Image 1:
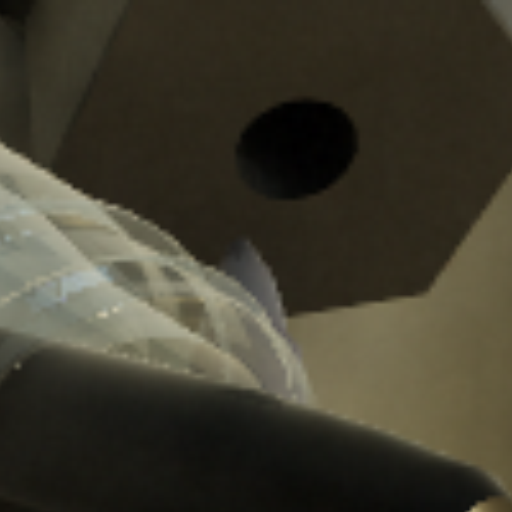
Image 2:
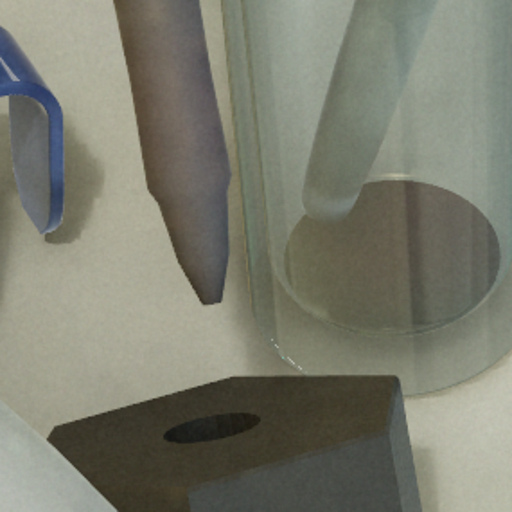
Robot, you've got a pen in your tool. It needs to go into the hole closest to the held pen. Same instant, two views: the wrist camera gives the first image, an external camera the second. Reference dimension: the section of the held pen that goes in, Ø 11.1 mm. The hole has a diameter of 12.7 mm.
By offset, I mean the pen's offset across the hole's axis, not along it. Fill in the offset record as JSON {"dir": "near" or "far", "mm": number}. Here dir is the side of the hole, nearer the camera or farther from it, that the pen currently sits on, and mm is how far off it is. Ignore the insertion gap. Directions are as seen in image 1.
{"dir": "near", "mm": 2}

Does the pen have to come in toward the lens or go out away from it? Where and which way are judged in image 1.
out

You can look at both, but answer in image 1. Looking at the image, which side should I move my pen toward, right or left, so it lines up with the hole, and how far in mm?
Right, 7 mm

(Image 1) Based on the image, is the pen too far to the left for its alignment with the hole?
Yes

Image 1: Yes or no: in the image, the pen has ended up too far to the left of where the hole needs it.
Yes

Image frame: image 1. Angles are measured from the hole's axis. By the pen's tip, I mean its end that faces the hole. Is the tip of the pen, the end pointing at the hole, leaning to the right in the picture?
Yes

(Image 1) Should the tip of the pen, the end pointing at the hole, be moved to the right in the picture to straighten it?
No

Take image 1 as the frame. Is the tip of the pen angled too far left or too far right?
Too far right
